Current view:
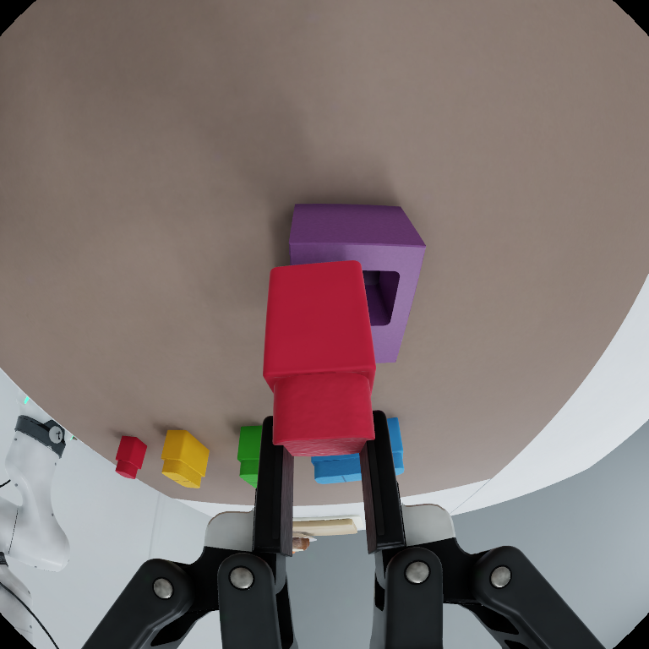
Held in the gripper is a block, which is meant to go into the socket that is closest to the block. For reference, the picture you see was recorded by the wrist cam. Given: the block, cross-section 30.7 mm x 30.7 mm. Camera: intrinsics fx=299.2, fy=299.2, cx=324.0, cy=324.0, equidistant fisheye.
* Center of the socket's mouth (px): x=360, y=300
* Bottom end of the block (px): x=318, y=292
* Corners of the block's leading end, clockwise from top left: x=268, y=266, x=361, y=258, x=359, y=314, x=284, y=320
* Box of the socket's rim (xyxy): [324, 270, 401, 326]
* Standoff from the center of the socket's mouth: 15.4 mm
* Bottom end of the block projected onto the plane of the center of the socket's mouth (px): x=318, y=269
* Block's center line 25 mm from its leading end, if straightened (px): x=319, y=343
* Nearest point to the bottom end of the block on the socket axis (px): x=365, y=324
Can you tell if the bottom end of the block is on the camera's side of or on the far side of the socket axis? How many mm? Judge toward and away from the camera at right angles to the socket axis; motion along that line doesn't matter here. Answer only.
18.4 mm to the camera's side
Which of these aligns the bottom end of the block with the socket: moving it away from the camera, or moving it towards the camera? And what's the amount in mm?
18.4 mm away
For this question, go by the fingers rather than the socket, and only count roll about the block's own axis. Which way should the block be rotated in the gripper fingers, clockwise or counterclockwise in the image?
Clockwise
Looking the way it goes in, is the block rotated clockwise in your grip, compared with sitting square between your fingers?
No
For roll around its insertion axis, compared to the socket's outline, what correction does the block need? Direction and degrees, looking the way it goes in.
Clockwise 6°
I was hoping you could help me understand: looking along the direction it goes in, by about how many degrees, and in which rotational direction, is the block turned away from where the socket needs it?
6° counterclockwise
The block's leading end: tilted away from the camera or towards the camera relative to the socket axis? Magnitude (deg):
12 degrees towards
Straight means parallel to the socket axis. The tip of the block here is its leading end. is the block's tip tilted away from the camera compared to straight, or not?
no
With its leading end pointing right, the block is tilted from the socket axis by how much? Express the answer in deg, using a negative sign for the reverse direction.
1
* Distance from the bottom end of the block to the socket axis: 24.6 mm
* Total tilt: 12 degrees
